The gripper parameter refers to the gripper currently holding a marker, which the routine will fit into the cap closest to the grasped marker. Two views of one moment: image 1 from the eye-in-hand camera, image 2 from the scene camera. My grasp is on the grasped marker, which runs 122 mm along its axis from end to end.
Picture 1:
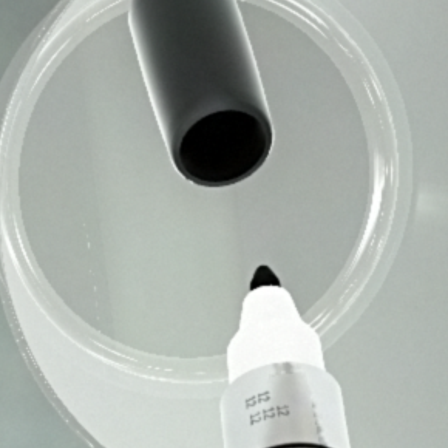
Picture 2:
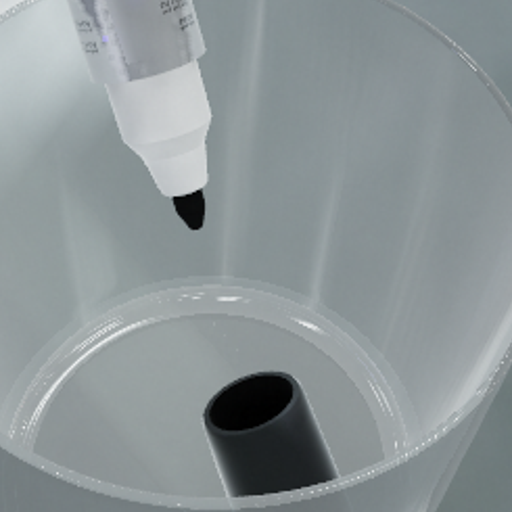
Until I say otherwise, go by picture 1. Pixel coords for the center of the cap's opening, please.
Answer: (222, 146)

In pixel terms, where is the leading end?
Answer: (262, 267)

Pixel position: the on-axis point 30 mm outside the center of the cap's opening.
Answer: (262, 277)

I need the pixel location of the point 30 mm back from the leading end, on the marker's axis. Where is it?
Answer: (285, 436)

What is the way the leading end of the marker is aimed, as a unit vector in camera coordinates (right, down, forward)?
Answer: [-0.01, -0.81, 0.58]

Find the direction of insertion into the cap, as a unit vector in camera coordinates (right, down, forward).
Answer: [-0.11, -0.77, 0.63]

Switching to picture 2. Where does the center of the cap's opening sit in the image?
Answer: (251, 402)

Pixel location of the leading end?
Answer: (197, 229)

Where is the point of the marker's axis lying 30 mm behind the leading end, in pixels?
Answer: (136, 23)

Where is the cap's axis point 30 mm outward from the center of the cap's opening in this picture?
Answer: (186, 234)

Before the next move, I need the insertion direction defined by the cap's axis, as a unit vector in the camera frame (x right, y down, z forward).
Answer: [0.27, 0.87, 0.41]

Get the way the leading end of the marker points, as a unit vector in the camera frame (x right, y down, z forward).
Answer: [0.22, 0.92, 0.31]

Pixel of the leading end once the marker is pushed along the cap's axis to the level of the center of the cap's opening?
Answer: (265, 407)

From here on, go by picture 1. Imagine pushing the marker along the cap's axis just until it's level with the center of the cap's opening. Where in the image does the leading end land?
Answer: (220, 129)

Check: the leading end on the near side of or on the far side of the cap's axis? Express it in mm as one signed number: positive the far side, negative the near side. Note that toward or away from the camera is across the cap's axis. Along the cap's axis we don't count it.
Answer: -3.3

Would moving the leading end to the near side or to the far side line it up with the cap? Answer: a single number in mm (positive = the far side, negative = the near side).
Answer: 3.3

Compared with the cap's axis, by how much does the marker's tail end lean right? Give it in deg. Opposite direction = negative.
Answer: -7

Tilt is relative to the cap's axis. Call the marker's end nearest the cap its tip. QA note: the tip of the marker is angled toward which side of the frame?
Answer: Right
